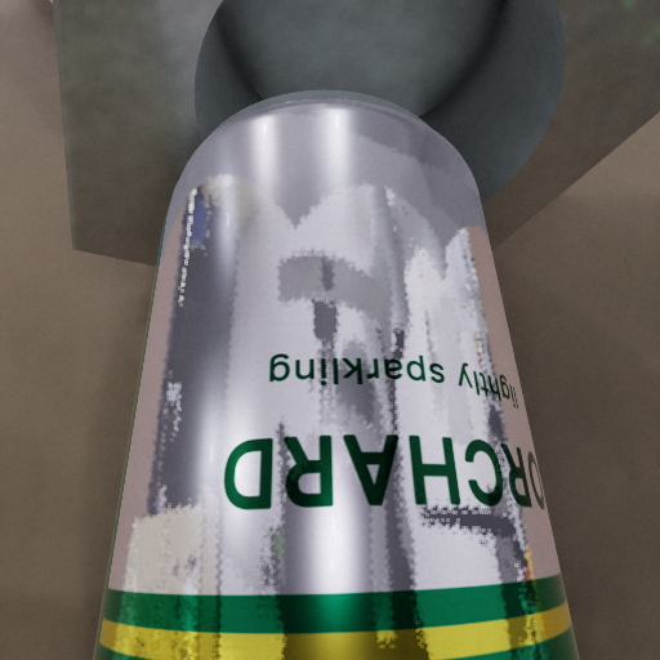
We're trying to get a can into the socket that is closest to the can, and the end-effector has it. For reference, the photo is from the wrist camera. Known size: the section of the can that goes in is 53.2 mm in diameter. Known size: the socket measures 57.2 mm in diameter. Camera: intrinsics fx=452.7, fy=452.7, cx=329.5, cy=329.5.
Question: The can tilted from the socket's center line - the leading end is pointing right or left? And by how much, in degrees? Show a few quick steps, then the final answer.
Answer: Leading end at (323, 204)
50 mm back along its center line: (330, 490)
If it were straight, that would be at (332, 487)
The difference has a component of 3.5 px left
At about 7.39 px/mm, that's 3.5 / 7.39 = 0.5 mm
Its back end leans asin(0.5 / 50) = 1° that way, so its leading end points right
Answer: Right, 1°
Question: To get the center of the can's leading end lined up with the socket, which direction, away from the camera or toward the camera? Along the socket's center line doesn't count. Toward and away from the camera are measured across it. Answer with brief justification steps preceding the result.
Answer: Leading end at (323, 204), socket at (374, 131)
Gap along the axis ≈ 3.6 mm
Pushed straight in, it lands at (323, 189)
Its miss has a component of 53.3 px away from the camera
Scale that way ≈ 4.52 px/mm
Offset = 53.3 / 4.52 = 11.8 mm
Answer: Toward
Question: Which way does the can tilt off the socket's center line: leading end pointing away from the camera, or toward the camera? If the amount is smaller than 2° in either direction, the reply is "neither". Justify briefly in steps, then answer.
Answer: Leading end at (323, 204)
50 mm back along its center line: (330, 490)
If it were straight, that would be at (332, 487)
The difference has a component of 3.7 px away from the camera
At about 1.35 px/mm, that's 3.7 / 1.35 = 2.7 mm
Its back end leans asin(2.7 / 50) = 3° that way, so its leading end points toward the camera
Answer: Toward
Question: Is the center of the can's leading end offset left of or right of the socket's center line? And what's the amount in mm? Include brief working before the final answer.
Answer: Leading end at (323, 204), socket at (374, 131)
Gap along the axis ≈ 3.6 mm
Pushed straight in, it lands at (323, 189)
Its miss has a component of 55.6 px left
Scale that way ≈ 5.69 px/mm
Offset = 55.6 / 5.69 = 9.8 mm
Answer: Left, 9.8 mm
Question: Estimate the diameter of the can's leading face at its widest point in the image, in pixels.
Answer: 269 px
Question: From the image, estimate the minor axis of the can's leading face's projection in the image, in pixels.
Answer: 188 px
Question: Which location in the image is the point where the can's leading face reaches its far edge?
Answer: (333, 273)
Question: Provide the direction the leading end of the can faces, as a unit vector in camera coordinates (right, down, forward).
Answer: [-0.03, -0.91, 0.42]
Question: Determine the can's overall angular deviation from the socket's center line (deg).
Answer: 3°
